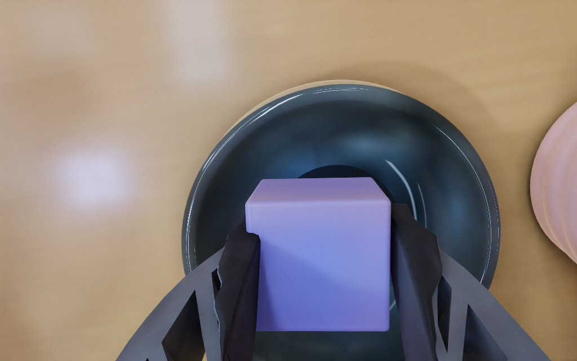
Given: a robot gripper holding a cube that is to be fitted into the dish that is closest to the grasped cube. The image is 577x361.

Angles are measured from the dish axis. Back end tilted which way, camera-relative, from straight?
Toward the camera.

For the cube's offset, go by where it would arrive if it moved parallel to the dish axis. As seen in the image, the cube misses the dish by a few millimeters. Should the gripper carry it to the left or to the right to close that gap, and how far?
To the right, 6 mm

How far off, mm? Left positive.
6 mm

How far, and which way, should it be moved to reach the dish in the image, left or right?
6 mm right

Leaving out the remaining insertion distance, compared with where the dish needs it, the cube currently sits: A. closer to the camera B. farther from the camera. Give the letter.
A

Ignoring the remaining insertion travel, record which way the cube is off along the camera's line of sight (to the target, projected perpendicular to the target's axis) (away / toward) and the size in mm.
Toward, 10 mm

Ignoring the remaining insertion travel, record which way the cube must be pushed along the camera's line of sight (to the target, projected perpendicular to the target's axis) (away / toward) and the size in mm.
Away, 10 mm
